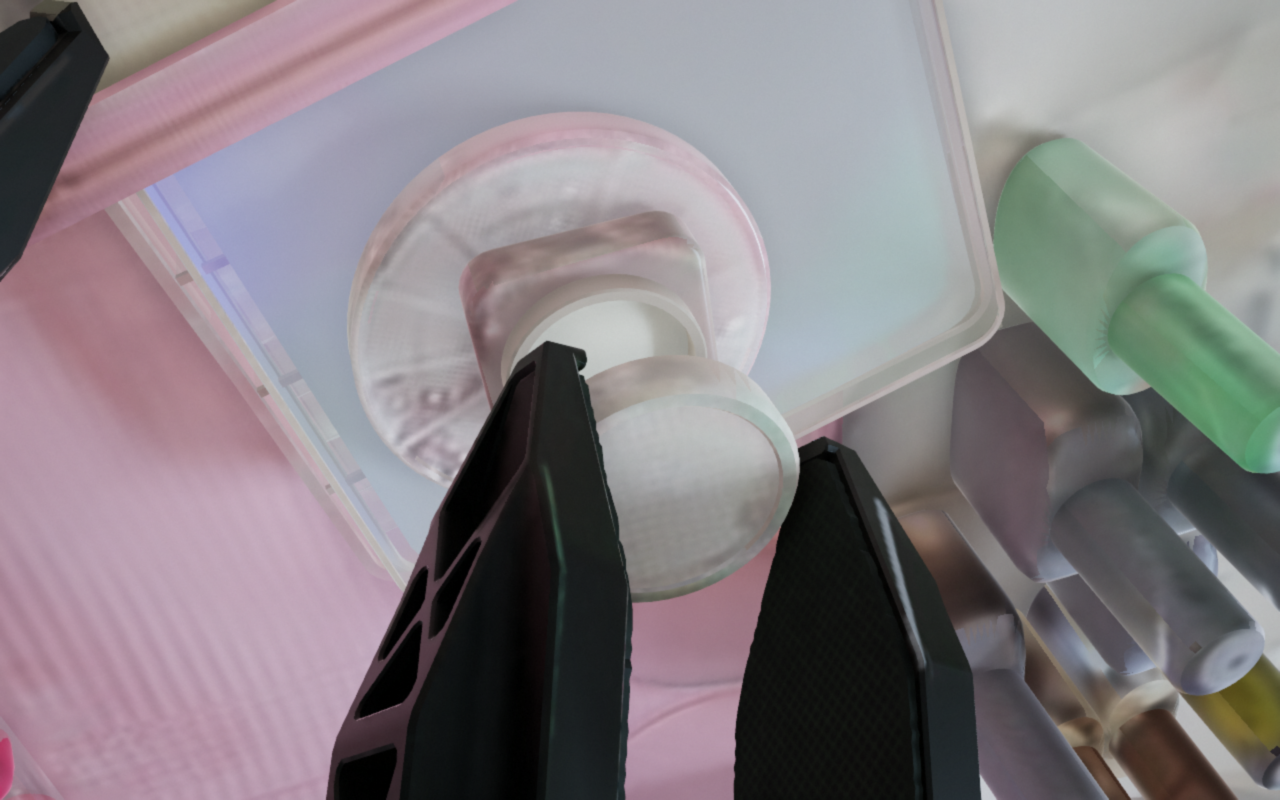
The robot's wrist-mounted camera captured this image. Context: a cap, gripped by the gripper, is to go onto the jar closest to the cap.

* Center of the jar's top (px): [610, 375]
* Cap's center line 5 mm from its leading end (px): [663, 495]
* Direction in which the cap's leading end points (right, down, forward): [-0.28, -0.55, 0.79]
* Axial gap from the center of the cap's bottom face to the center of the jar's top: 21.1 mm
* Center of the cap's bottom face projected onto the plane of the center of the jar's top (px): [602, 364]
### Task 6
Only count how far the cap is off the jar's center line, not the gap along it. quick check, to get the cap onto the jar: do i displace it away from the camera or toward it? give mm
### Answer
away from the camera, 2.1 mm
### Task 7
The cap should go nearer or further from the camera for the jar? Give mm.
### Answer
Further, 2.1 mm.
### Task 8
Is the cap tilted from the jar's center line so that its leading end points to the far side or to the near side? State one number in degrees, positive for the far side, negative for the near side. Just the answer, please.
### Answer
1
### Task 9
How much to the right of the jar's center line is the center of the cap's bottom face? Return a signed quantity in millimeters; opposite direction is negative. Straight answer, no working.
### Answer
-0.3
